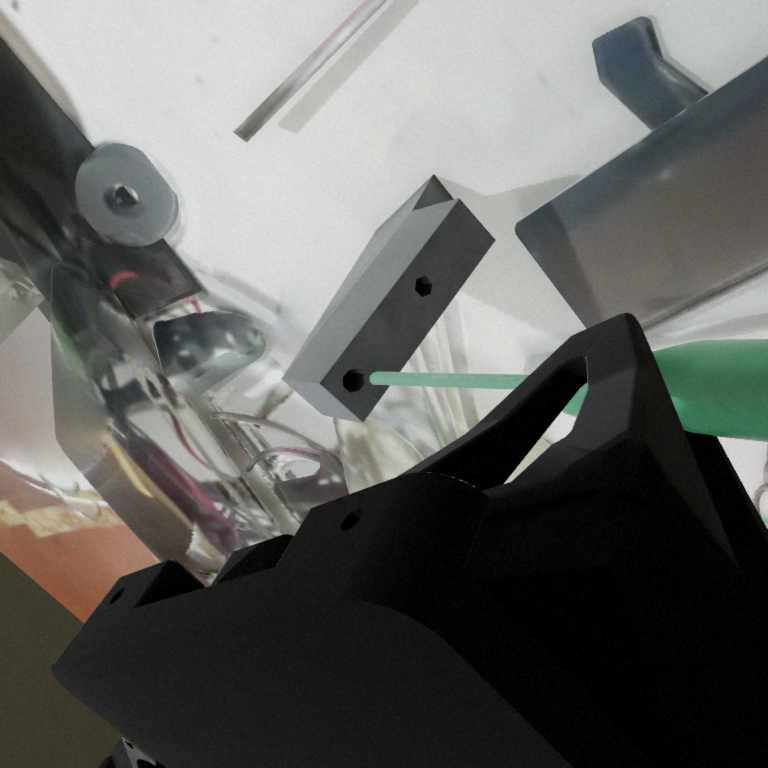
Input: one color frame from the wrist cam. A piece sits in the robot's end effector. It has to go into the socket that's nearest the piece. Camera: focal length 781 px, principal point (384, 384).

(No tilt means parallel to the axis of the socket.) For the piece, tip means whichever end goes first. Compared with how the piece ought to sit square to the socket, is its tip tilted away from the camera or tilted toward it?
Away from the camera
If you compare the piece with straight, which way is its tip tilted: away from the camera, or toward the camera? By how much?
Away from the camera, 7.6 degrees
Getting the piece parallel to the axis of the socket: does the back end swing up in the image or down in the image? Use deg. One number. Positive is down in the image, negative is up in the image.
0.9
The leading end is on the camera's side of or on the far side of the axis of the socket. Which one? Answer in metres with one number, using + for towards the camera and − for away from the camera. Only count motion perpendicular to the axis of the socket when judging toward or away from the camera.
-0.001
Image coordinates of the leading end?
(375, 377)
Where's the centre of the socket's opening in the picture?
(353, 380)
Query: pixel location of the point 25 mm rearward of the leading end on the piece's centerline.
(400, 378)
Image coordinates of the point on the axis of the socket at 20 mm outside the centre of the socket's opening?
(377, 382)
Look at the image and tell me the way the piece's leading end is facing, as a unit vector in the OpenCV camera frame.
[-0.37, -0.02, 0.93]
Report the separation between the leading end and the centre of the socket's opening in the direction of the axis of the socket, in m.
0.017
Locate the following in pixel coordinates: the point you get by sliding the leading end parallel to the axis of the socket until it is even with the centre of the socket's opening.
(355, 376)
